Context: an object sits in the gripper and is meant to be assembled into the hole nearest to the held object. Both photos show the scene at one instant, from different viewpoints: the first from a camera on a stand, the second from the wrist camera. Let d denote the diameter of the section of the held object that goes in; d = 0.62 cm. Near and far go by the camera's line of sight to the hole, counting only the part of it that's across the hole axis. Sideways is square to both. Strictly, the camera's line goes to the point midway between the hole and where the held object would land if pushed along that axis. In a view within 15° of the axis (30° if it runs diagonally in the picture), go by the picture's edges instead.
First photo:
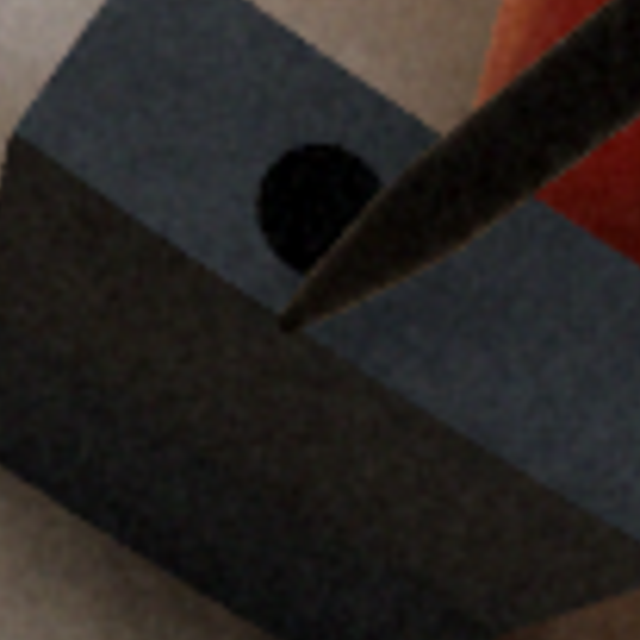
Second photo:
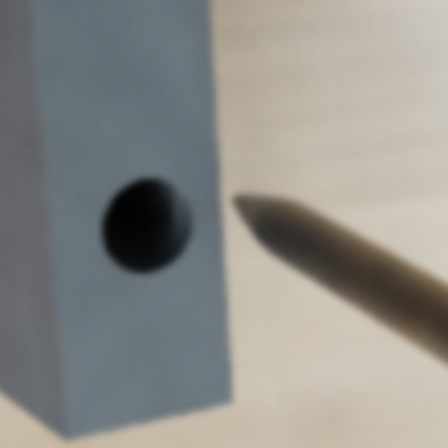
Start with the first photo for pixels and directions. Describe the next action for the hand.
Tilt the object's tail end 12° left and 9° down in the image, pivoting on its leading end. Move the object 2 mm right and 10 mm up in the image. Then slide it straight in.
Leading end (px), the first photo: (287, 323)
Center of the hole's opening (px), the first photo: (324, 211)
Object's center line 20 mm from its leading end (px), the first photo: (420, 219)
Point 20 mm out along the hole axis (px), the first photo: (392, 123)
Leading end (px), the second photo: (239, 201)
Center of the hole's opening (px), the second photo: (148, 225)
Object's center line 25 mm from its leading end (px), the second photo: (297, 234)
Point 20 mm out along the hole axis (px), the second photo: (233, 275)
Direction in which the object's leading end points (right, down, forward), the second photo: [-0.38, -0.21, 0.90]
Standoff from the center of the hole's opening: 2 mm
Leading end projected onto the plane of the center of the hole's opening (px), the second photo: (229, 195)
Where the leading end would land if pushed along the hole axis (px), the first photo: (280, 331)
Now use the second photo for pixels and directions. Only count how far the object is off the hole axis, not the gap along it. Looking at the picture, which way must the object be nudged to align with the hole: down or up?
Down
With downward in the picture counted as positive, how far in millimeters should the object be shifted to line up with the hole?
+7 mm
